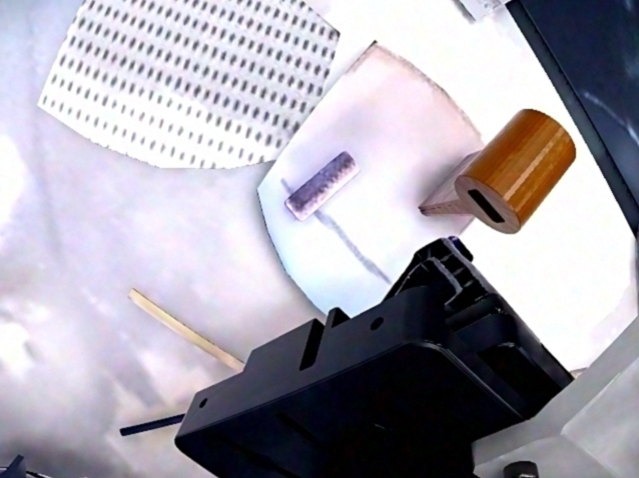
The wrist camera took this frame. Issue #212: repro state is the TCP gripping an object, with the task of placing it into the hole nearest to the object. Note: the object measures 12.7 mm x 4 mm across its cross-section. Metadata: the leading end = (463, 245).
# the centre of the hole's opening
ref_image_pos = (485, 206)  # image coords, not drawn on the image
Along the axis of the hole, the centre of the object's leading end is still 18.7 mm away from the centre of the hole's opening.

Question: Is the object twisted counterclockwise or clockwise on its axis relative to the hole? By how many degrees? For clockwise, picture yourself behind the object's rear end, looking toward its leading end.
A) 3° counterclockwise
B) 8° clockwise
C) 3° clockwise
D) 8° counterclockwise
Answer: B
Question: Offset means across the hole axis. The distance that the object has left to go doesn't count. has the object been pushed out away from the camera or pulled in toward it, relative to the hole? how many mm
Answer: pulled in toward the camera, 2.9 mm
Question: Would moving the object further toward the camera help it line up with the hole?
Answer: No
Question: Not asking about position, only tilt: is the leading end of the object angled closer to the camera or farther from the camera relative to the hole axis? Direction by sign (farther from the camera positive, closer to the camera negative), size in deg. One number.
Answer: 0
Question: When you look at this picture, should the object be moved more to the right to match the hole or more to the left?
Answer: left
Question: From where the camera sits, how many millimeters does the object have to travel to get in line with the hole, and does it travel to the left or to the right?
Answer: 3.2 mm, to the left
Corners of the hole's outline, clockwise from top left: (465, 190), (477, 188), (506, 222), (494, 222)
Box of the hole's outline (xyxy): [465, 188, 506, 222]
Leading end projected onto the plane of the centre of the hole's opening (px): (494, 209)
